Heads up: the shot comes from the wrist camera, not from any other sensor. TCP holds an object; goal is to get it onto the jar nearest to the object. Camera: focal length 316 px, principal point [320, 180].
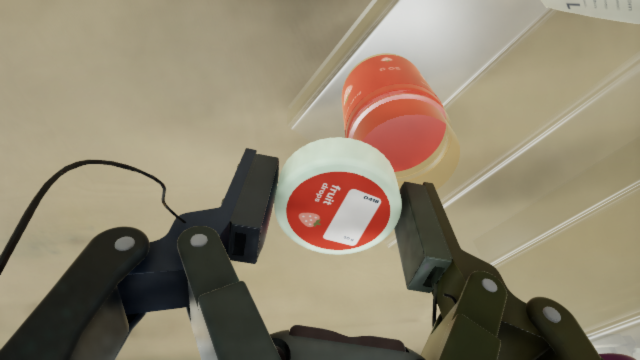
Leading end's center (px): [336, 188]
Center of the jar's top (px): [406, 162]
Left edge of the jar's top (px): [354, 172]
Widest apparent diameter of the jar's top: 108 px
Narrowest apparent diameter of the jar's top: 84 px
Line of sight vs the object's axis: 37°
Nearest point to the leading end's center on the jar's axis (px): [407, 166]
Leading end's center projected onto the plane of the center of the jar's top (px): [336, 184]
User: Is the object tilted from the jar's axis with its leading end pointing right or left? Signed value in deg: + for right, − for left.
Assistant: 0
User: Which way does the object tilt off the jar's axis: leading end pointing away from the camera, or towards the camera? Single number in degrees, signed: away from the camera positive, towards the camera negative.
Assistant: 1
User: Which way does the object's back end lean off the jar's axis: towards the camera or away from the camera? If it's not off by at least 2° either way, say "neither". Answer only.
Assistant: neither
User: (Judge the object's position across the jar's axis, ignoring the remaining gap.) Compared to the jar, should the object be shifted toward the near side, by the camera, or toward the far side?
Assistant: Toward the near side, 6 mm.
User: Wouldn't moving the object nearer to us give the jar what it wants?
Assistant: Yes
